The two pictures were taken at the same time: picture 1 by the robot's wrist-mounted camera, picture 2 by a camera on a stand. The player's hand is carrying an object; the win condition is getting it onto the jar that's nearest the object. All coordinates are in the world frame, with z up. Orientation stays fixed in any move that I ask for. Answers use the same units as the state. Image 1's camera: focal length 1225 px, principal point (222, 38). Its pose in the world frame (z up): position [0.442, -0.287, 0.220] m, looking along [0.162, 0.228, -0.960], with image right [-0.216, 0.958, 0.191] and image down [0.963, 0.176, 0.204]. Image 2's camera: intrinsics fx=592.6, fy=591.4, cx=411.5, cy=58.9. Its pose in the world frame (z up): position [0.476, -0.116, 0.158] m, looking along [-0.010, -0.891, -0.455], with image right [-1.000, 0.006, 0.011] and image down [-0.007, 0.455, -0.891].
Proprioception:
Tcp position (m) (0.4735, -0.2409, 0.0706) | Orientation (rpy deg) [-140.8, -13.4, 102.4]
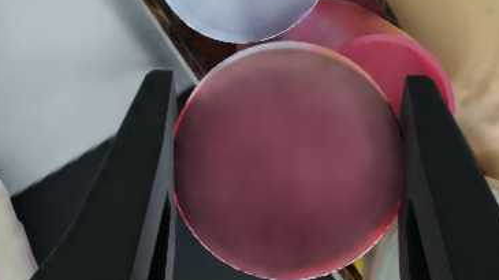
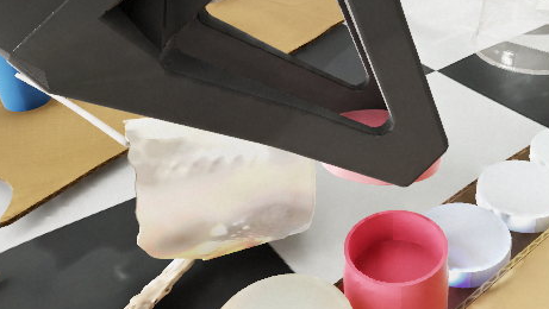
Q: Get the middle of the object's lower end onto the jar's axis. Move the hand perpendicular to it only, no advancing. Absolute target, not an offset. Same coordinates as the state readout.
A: (0.4693, -0.2249, 0.0706)
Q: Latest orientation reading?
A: [-140.8, -13.4, 102.4]
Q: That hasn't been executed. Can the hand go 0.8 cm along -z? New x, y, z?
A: (0.4735, -0.2409, 0.0626)
